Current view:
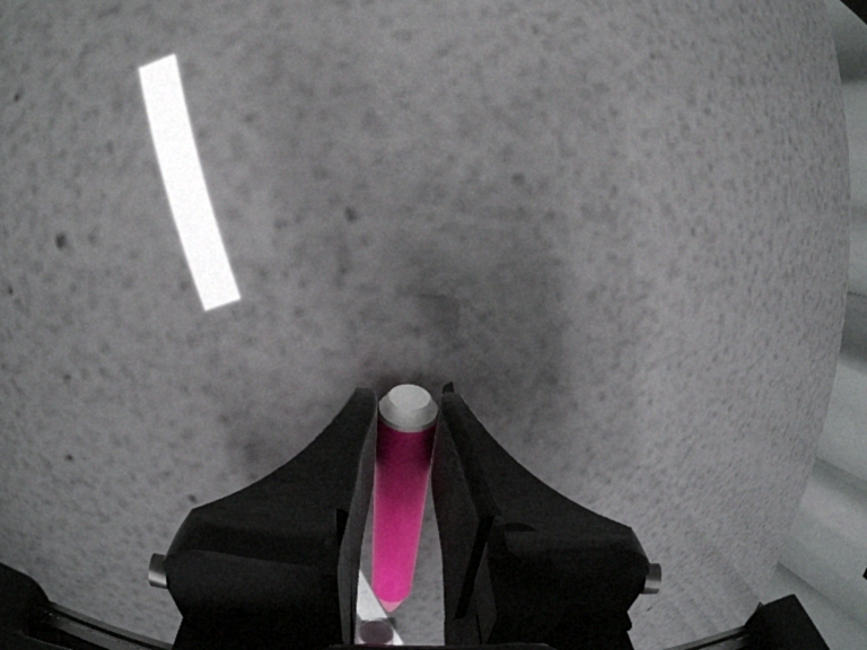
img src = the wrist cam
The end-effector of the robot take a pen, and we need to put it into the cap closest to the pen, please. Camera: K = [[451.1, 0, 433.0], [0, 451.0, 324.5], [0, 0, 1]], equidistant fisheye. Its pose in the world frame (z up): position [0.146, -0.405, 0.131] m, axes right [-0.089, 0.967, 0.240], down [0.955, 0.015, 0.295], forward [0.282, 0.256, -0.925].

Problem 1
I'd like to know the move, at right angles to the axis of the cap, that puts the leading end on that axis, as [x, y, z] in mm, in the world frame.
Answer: [0.0, -6.0, 1.2]
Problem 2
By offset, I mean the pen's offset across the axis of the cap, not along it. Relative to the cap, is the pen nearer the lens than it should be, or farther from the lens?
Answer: Farther
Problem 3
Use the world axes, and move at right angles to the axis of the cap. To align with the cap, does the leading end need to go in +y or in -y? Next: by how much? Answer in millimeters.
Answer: -y, 6.0 mm
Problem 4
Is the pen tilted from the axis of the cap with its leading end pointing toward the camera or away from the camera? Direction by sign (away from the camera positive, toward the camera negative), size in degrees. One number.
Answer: 12
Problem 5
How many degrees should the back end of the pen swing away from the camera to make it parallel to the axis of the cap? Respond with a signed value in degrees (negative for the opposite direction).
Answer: 12
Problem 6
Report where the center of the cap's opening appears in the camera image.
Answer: [375, 633]
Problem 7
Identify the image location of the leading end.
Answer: [389, 609]
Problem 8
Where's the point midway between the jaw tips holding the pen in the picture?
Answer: [406, 419]
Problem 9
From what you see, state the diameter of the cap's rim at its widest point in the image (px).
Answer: 32 px
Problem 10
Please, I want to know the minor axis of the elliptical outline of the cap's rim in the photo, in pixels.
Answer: 24 px
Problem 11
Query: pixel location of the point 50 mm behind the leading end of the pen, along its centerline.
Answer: [394, 550]
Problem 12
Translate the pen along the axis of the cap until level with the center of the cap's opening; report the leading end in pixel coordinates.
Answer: [388, 630]
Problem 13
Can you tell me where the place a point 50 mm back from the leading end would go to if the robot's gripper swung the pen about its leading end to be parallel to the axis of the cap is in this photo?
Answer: [393, 529]
